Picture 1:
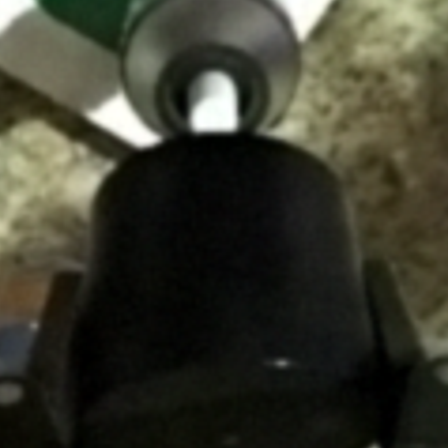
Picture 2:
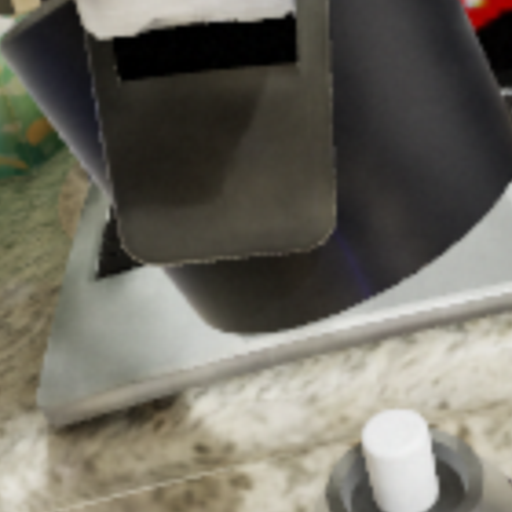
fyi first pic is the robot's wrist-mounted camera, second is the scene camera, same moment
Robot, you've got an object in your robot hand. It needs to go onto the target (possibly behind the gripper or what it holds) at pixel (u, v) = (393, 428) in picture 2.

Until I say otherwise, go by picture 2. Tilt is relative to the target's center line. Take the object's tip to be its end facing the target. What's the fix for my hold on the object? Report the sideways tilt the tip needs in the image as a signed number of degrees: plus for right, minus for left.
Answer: -17°
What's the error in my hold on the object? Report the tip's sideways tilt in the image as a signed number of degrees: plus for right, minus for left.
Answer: 17°
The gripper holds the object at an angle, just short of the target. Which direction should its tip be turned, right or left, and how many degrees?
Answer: Left, 17 degrees
